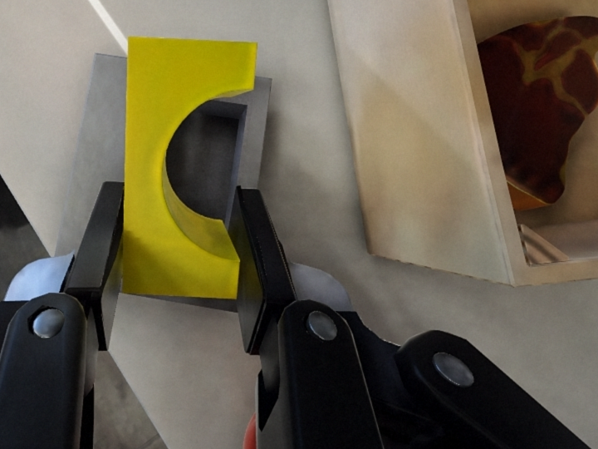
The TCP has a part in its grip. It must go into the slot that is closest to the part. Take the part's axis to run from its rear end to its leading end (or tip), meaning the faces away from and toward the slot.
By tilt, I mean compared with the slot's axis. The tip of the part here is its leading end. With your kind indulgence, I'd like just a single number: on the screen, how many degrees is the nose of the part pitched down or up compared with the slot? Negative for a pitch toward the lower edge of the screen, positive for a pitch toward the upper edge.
+16°
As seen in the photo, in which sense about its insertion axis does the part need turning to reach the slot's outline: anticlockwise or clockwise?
clockwise
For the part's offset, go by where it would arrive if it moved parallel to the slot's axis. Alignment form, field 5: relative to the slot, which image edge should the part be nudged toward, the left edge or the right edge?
Right edge
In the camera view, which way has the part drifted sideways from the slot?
To the left
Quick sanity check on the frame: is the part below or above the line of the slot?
Above
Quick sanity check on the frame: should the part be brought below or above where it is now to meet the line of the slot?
Below
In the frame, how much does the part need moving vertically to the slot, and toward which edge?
6 mm, toward the bottom edge
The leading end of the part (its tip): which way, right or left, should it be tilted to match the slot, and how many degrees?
Right, 2°
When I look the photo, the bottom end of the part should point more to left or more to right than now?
right
